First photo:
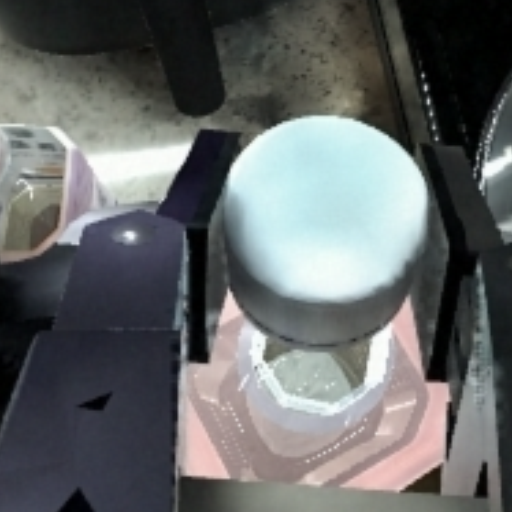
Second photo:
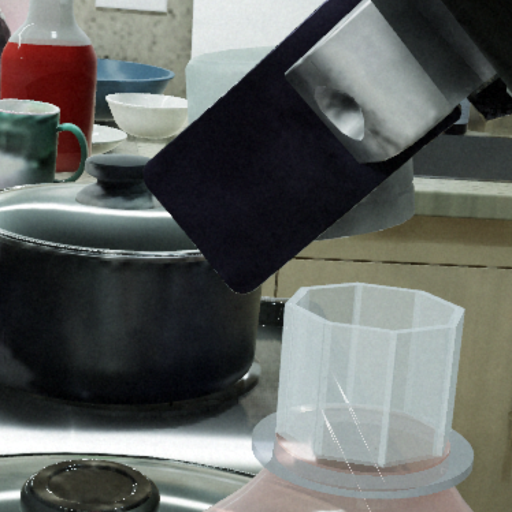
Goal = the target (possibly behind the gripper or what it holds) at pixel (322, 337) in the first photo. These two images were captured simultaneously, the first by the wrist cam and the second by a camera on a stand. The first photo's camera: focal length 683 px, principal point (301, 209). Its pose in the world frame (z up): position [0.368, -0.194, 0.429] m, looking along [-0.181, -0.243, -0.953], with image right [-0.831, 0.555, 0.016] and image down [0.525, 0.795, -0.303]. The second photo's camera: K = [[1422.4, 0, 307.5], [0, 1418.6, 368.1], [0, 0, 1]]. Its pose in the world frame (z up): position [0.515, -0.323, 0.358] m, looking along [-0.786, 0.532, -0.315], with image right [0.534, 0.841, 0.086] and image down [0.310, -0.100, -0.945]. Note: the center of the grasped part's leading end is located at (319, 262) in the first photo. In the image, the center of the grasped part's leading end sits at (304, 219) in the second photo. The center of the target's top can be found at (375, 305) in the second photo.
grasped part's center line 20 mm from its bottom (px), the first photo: (326, 213)
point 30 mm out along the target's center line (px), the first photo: (332, 311)
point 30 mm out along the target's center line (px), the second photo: (397, 97)
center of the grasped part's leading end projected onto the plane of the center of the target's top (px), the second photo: (297, 299)
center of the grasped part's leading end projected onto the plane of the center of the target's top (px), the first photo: (317, 276)

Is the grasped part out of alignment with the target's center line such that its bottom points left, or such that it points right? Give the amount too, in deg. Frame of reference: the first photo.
0 deg

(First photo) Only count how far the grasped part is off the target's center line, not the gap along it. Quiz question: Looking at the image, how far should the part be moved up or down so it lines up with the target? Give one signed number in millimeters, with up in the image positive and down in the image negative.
-11.3 mm

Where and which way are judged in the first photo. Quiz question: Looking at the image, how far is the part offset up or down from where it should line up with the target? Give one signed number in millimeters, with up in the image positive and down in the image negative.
+11.3 mm

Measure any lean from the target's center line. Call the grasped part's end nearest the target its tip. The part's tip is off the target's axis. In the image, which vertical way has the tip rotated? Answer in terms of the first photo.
Down

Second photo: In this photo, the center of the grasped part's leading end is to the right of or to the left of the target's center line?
left

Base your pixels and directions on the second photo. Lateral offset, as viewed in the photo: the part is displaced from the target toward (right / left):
Left

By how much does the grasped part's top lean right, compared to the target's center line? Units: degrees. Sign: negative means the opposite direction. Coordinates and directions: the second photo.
-7
